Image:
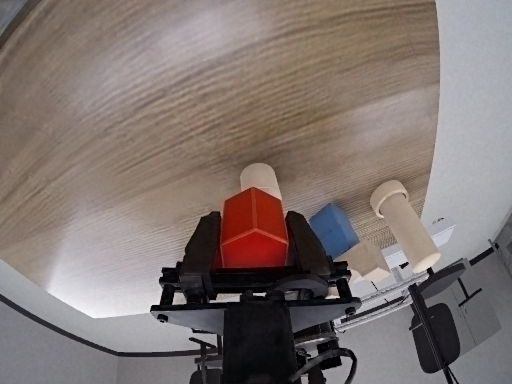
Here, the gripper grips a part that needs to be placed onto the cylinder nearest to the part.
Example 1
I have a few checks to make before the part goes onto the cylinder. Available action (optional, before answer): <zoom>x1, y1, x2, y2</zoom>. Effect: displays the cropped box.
<zoom>190, 160, 340, 310</zoom>
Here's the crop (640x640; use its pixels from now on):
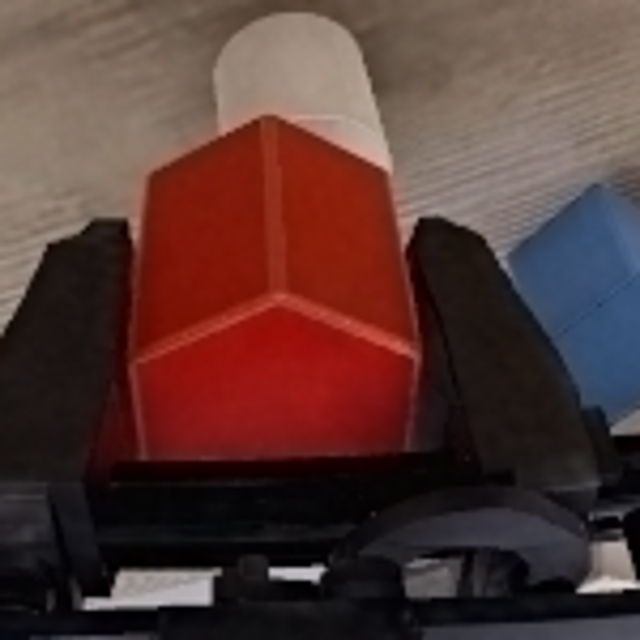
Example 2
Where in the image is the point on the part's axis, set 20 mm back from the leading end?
[271, 311]
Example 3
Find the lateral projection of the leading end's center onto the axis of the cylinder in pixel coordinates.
[318, 225]
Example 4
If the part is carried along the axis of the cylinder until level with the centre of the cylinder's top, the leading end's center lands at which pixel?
[261, 178]
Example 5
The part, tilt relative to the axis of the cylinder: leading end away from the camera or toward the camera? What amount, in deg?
Away, 7°
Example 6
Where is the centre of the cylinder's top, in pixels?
[310, 180]
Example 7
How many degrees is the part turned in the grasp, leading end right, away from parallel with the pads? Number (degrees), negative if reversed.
0
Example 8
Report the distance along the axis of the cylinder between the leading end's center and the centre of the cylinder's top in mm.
10.5 mm
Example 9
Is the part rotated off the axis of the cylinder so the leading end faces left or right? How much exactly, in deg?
Right, 4°
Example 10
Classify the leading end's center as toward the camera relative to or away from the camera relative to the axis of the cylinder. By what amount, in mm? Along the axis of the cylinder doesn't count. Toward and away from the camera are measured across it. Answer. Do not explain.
Toward, 2.5 mm
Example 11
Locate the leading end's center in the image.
[267, 223]
